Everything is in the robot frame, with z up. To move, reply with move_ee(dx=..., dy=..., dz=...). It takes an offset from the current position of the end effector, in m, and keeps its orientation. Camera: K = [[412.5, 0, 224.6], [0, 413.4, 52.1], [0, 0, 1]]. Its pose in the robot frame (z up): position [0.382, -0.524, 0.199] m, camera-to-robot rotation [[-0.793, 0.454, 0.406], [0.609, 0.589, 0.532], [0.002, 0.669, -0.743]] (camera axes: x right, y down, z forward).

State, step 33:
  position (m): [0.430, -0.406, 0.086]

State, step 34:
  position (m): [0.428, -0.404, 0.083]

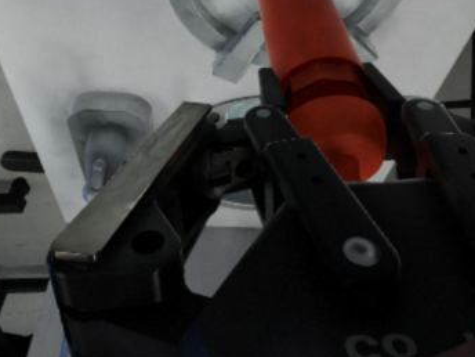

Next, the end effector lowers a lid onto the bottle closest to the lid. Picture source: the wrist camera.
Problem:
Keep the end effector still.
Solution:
move_ee(dx=0.000, dy=0.000, dz=0.000)
